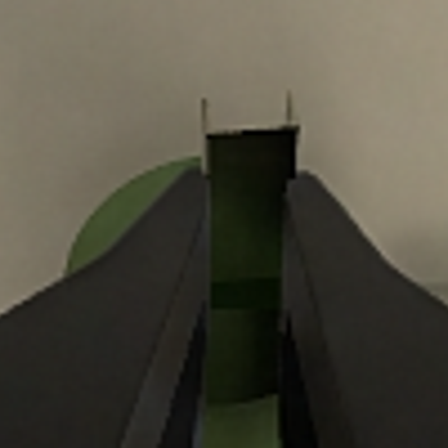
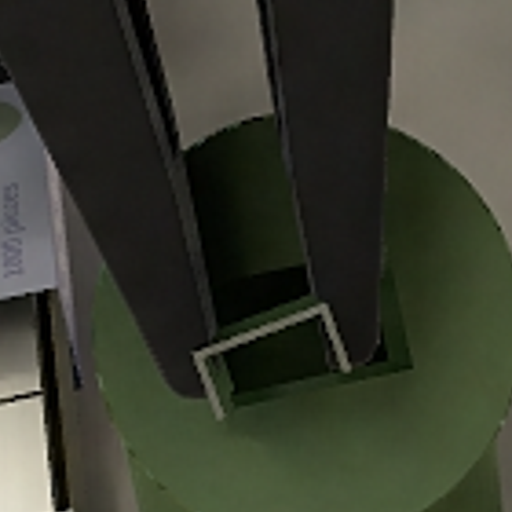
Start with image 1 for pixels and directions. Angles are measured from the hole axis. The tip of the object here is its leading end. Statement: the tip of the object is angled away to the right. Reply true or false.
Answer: false
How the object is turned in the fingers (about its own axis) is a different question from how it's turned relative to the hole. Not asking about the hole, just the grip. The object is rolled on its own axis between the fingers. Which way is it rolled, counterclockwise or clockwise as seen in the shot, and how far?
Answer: Counterclockwise, 8.9°
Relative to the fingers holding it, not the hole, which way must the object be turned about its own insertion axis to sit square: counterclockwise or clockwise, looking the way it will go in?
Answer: Clockwise
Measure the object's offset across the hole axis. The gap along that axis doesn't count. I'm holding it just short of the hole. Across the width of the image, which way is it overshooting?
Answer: To the right.
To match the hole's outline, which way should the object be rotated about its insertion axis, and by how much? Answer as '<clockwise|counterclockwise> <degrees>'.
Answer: clockwise 8.6
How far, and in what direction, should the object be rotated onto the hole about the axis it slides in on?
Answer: 8.6 degrees clockwise
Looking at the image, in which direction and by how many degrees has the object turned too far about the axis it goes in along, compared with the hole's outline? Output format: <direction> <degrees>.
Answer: counterclockwise 8.6
